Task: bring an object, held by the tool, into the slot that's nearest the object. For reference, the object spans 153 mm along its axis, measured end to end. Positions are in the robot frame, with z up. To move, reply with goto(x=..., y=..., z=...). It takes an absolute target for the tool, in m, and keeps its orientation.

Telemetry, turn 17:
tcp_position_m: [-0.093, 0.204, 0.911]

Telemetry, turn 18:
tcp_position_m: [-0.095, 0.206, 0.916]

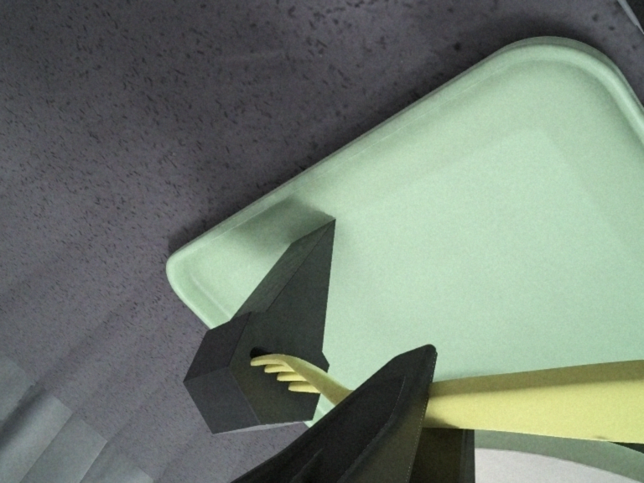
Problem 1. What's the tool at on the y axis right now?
0.206 m
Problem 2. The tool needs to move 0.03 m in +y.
goto(x=-0.095, y=0.236, z=0.916)
